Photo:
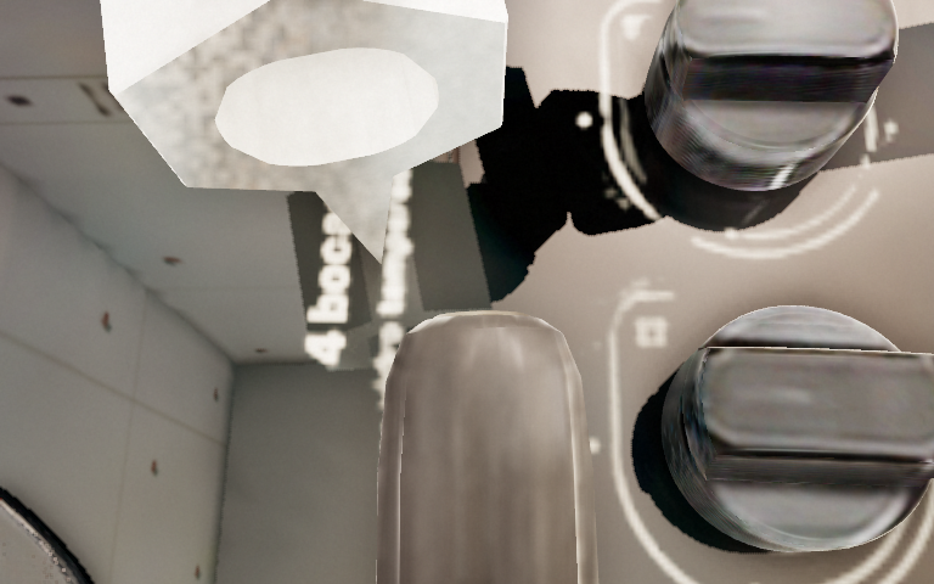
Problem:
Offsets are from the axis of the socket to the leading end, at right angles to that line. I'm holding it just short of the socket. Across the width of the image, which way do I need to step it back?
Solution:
To the left.
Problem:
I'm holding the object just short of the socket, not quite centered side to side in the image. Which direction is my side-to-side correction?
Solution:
Leftward.
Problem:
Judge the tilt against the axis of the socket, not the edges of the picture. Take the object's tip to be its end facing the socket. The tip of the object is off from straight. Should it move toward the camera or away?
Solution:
away
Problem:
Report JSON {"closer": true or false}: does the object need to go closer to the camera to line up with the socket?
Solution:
{"closer": true}
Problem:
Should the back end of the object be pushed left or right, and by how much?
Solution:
Right, 10.6°
